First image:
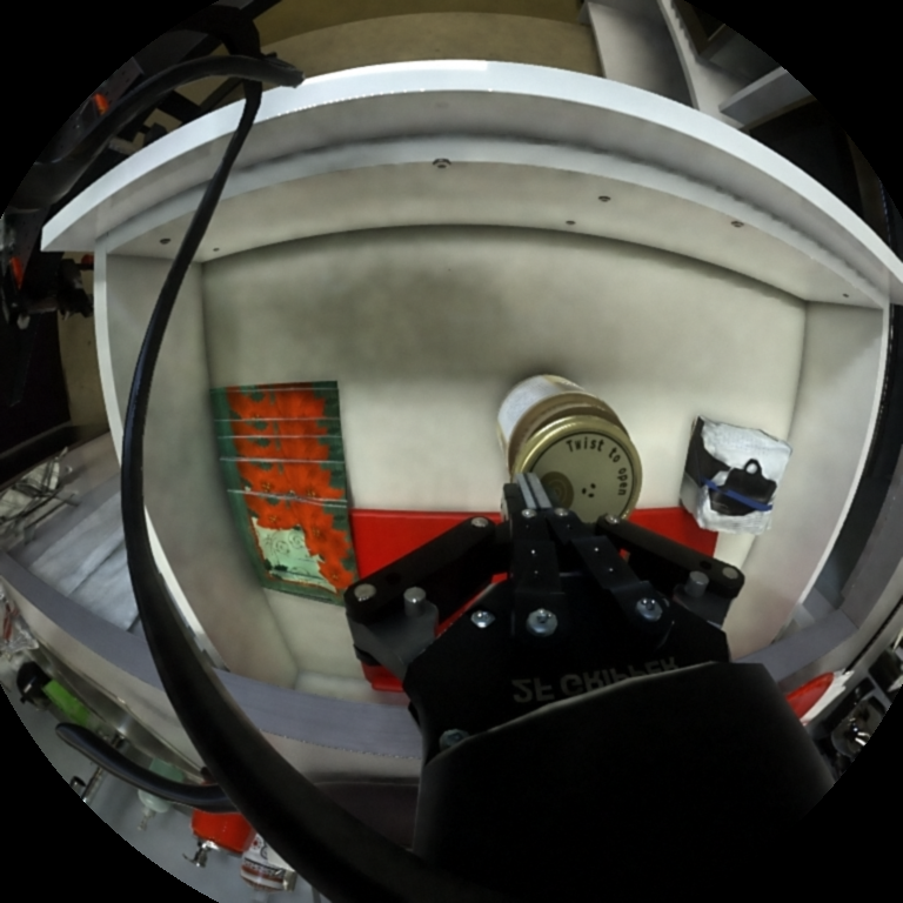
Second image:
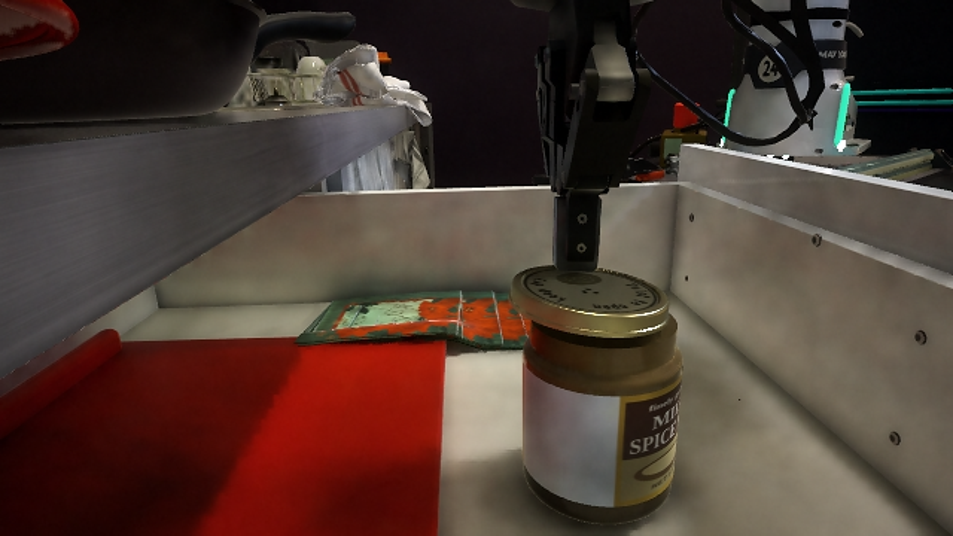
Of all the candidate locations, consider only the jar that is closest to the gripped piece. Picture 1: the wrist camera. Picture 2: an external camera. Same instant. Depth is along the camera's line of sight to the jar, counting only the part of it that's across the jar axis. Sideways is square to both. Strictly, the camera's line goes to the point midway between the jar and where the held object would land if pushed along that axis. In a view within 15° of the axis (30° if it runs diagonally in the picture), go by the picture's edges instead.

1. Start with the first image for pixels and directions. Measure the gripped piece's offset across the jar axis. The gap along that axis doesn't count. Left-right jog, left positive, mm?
-6.0 mm

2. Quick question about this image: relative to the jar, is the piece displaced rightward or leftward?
It's displaced leftward.

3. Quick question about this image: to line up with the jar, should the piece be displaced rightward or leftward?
It should be displaced rightward.

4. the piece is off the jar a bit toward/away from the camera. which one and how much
away, 4.2 mm

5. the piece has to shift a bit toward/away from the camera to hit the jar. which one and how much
toward, 4.2 mm

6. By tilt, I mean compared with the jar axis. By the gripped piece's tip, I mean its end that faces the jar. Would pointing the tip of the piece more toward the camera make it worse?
No

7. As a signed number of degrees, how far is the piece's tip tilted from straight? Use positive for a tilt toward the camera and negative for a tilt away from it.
-3.7°

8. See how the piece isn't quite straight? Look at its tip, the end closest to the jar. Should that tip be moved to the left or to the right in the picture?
Right

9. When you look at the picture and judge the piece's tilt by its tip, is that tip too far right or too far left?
The tip is too far left.
